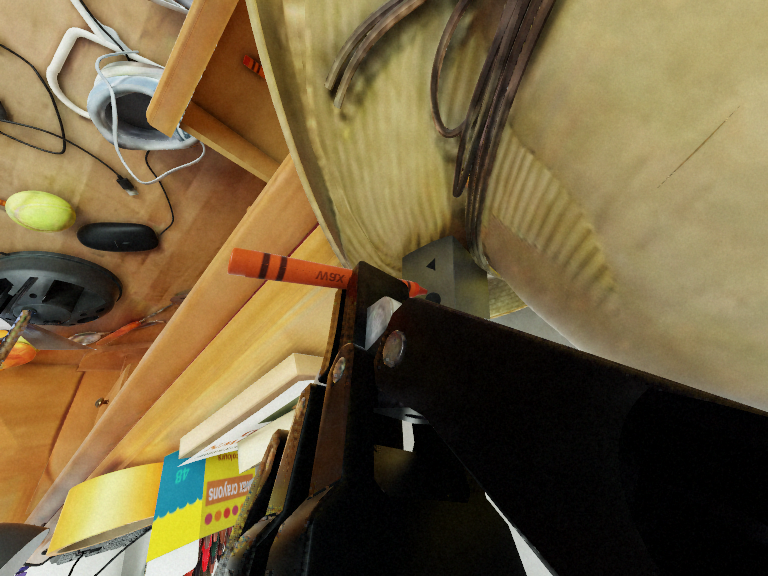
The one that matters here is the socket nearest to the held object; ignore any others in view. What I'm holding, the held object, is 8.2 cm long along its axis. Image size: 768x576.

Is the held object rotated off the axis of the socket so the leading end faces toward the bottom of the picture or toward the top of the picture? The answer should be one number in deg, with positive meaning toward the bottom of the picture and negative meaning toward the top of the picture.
-3
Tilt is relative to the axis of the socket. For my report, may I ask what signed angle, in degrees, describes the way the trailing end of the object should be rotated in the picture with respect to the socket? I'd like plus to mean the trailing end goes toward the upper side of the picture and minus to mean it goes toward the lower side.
+3°
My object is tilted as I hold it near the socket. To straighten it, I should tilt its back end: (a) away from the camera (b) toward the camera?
a
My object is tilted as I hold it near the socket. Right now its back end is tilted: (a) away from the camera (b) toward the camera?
b
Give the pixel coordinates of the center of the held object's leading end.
(425, 292)
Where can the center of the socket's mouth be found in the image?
(432, 300)
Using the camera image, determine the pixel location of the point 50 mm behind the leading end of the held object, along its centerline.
(336, 277)
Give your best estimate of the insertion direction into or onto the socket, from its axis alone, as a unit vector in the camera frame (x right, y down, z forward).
[0.75, 0.17, 0.64]
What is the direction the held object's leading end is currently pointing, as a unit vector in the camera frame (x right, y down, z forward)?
[0.74, 0.11, 0.67]
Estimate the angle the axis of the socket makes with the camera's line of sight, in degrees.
38°
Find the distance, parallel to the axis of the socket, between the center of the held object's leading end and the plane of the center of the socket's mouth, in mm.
7.3 mm
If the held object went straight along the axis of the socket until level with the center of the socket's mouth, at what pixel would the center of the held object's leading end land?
(435, 294)
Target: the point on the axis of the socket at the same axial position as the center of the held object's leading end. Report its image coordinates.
(423, 298)
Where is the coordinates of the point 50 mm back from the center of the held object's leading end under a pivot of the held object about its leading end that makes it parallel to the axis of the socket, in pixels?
(335, 269)
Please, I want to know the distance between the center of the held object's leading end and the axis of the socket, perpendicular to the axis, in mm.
3.4 mm
